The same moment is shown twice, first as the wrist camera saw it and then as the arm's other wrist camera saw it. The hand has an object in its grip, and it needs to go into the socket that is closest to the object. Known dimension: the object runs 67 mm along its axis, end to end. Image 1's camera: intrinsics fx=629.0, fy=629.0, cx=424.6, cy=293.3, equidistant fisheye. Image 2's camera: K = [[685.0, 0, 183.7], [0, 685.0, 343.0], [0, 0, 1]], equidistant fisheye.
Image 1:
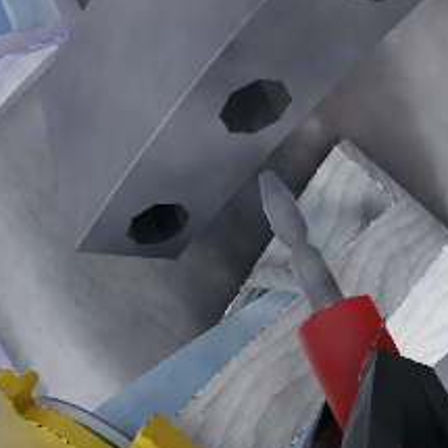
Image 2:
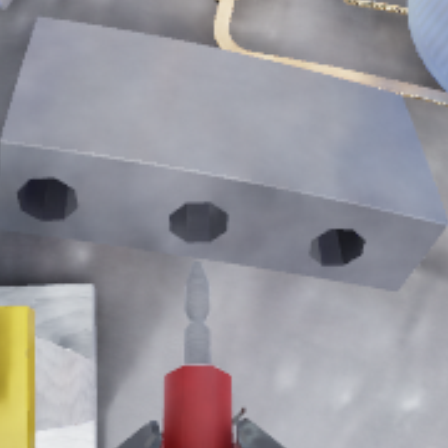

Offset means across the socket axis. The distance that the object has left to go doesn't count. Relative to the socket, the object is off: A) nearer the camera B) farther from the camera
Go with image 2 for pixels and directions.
A

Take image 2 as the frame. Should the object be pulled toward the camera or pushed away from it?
pushed

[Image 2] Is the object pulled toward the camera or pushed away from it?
pulled
